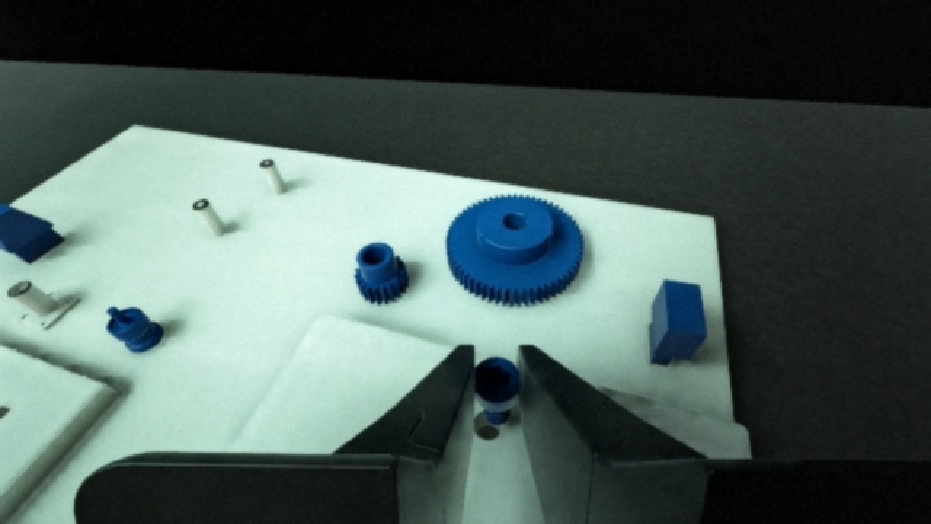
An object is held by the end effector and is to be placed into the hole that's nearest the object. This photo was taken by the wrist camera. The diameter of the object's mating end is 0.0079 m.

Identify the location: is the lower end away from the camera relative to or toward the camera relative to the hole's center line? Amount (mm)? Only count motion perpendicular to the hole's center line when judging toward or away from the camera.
Away, 2.4 mm
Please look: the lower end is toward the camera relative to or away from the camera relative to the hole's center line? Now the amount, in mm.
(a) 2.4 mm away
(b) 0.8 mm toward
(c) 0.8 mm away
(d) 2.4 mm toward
a
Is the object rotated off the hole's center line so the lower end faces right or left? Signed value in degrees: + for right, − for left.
1
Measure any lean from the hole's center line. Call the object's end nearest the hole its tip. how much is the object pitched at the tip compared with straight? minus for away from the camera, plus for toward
-4°
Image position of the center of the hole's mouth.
(487, 424)
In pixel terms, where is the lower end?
(497, 411)
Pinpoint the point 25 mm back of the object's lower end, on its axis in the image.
(496, 382)
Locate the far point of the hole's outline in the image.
(487, 410)
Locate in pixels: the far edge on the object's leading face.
(496, 398)
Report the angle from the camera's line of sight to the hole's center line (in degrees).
19 degrees
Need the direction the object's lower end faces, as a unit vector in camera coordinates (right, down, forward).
[0.07, 0.60, 0.80]
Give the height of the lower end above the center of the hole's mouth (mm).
4.1 mm
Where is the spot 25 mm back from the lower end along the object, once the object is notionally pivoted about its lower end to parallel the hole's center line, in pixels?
(497, 375)
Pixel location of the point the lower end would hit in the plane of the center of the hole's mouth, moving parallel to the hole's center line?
(497, 416)
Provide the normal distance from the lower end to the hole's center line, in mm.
3.8 mm
